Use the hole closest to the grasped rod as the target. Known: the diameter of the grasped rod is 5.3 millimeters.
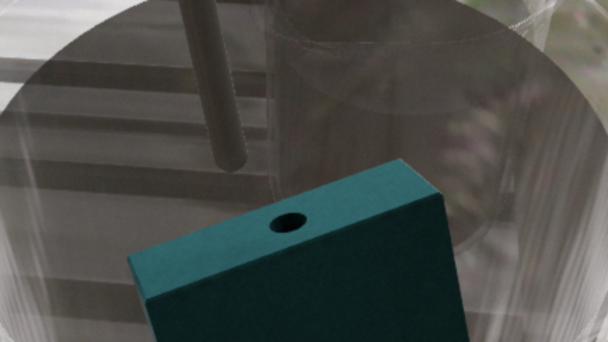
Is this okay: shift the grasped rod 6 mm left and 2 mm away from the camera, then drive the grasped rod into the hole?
No. That move goes the wrong way. Swing the grasped rod's tail end 2° left and 2° toward the camera, pivoting on its leading end. Move the grasped rod 6 mm right and 2 mm away from the camera. Then guide it straight in.

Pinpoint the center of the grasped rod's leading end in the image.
[233, 170]

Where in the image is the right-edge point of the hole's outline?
[306, 217]

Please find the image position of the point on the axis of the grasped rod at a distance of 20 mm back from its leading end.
[207, 49]

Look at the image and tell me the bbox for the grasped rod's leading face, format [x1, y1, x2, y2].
[218, 163, 249, 177]

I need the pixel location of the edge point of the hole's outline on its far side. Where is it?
[285, 213]

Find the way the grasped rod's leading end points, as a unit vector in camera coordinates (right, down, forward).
[0.19, 0.92, 0.35]

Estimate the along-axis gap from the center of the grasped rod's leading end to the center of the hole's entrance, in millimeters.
12 mm

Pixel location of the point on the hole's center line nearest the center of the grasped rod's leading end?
[271, 155]

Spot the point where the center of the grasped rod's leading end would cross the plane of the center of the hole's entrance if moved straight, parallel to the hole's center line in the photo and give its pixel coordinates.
[251, 237]
